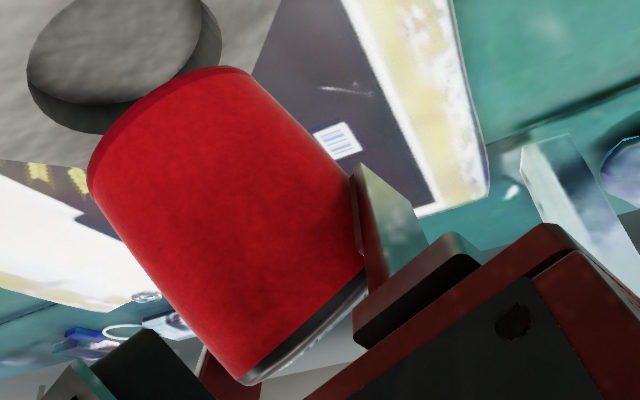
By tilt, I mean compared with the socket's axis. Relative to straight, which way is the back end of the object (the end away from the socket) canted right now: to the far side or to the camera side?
Far side

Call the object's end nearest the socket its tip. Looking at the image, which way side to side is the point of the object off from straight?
Left
